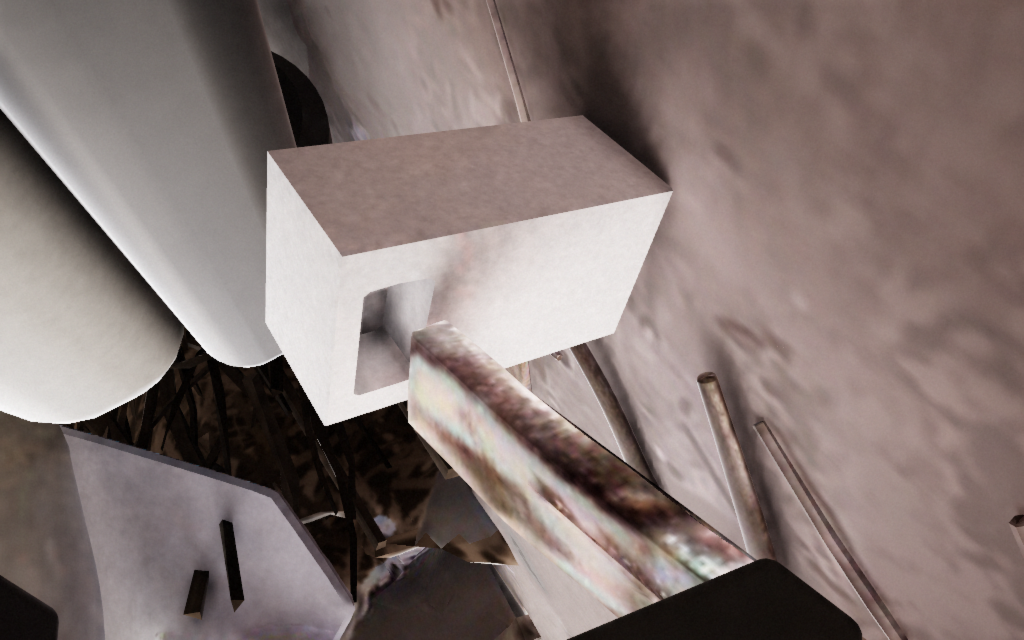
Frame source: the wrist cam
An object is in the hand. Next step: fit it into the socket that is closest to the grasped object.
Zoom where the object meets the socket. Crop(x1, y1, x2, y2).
crop(300, 80, 860, 640)
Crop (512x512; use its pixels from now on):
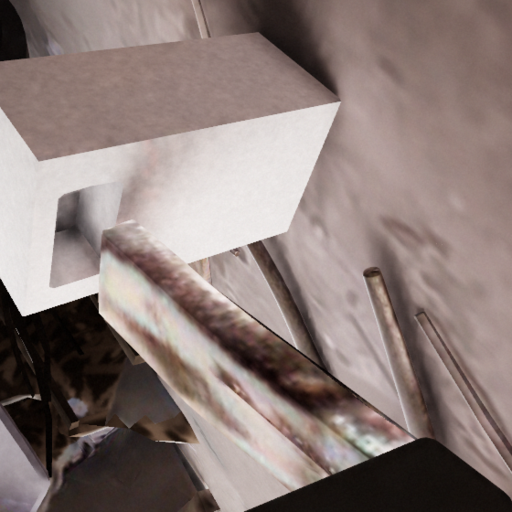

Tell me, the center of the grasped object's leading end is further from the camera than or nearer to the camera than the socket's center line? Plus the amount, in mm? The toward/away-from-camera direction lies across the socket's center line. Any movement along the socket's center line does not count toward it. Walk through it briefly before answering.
Leading end at (112, 263), socket at (85, 236)
Gap along the axis ≈ 3.0 mm
Pushed straight in, it lands at (106, 253)
Its miss has a component of 26.4 px further from the camera
Scale that way ≈ 2.81 px/mm
Offset = 26.4 / 2.81 = 9.4 mm
So: Further, 9.4 mm

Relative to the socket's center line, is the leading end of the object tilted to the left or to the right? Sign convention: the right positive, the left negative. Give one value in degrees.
-11

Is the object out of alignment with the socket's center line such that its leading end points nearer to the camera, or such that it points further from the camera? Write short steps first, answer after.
If it were straight, the object would be seen about 56° from end-on
It's seen about 54° from end-on
Its back end leans 56 - 54 = 2° nearer to the camera, so its leading end points further from the camera
So: Further

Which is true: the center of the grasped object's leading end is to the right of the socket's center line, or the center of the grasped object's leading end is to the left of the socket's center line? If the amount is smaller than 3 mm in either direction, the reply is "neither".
neither

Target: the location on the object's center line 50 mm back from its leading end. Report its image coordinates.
(287, 413)

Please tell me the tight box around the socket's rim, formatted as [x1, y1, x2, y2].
[47, 178, 124, 290]

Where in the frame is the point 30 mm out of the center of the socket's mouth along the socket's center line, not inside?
(160, 342)

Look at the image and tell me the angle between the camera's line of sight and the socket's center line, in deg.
52°

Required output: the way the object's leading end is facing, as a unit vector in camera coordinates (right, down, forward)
[-0.68, -0.50, 0.54]
